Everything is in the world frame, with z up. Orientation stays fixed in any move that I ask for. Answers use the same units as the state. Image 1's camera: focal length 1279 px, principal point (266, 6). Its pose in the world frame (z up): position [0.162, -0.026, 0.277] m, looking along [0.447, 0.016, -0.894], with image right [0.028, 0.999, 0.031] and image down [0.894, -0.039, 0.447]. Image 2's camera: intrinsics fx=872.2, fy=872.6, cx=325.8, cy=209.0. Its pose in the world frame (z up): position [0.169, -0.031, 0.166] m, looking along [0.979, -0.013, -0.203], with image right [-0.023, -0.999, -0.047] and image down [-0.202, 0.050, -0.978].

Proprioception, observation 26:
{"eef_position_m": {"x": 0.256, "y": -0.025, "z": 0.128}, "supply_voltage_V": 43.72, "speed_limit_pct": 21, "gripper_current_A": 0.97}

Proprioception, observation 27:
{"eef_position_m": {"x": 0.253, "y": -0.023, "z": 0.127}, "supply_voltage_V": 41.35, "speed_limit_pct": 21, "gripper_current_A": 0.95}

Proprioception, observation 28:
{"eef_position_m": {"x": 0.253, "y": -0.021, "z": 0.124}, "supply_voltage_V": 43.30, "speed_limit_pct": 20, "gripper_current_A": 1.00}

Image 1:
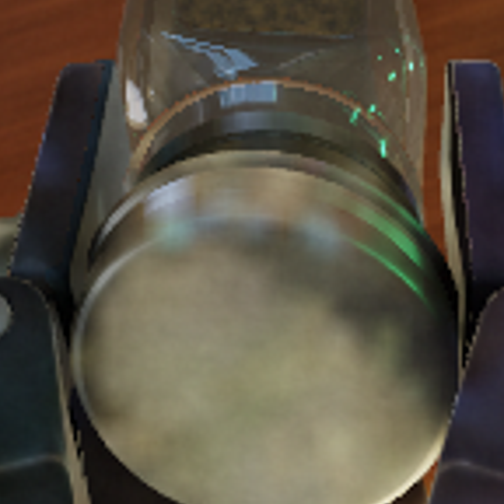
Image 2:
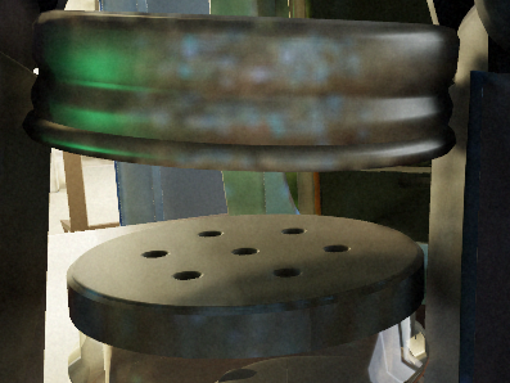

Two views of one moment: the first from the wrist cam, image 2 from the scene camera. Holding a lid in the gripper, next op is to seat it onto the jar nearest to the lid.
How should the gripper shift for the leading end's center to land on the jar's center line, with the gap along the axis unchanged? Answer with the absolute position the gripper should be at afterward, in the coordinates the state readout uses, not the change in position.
{"x": 0.258, "y": -0.020, "z": 0.124}

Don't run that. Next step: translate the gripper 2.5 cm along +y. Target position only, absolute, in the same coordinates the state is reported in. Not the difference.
{"x": 0.253, "y": 0.004, "z": 0.124}

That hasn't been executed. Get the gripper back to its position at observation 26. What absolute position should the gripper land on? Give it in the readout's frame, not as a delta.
{"x": 0.256, "y": -0.025, "z": 0.128}
